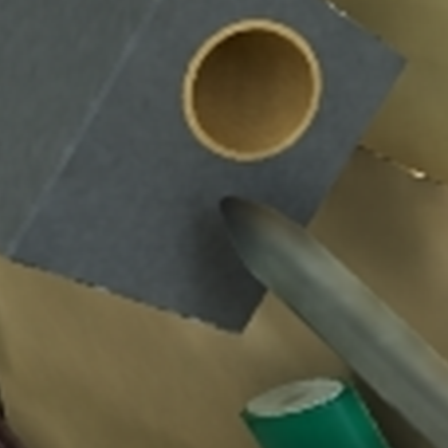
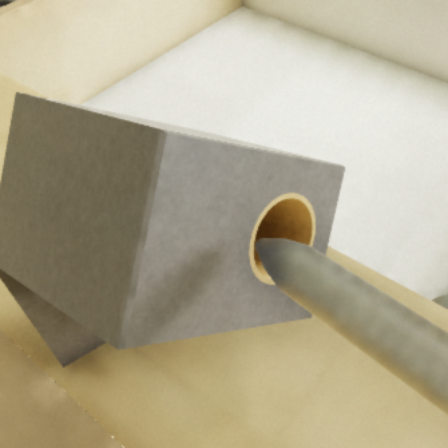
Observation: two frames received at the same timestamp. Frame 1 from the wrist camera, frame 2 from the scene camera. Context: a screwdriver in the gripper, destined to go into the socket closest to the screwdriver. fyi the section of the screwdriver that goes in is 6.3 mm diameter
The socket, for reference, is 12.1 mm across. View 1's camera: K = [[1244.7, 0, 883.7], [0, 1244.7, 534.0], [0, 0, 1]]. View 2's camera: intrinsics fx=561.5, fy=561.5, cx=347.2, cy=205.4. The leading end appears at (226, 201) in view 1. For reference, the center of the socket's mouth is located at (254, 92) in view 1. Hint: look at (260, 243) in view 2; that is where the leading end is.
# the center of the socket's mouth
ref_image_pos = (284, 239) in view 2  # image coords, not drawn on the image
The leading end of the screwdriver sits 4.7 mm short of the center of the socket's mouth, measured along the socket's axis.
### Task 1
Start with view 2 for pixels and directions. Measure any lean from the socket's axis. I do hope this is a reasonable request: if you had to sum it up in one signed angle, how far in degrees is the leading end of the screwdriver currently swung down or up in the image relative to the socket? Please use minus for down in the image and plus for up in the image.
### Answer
+9°
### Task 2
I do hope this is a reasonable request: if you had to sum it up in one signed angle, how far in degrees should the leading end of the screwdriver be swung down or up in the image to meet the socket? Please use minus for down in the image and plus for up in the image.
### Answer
-9°
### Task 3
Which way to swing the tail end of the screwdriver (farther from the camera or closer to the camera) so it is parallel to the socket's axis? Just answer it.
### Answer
Farther
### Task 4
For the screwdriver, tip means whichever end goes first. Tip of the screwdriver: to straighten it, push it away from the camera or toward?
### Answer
Toward
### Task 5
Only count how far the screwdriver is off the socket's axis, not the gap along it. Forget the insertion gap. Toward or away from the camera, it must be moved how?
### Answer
Away from the camera
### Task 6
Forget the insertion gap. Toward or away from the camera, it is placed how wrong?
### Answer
Too much toward the camera
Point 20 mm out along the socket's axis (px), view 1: (389, 190)
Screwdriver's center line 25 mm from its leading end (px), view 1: (403, 369)
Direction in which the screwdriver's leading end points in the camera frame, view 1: [-0.73, -0.65, 0.19]
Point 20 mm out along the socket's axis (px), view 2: (400, 281)
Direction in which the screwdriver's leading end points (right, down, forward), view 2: [-0.68, -0.35, 0.65]
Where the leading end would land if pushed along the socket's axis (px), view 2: (235, 234)
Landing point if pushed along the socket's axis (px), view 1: (196, 178)
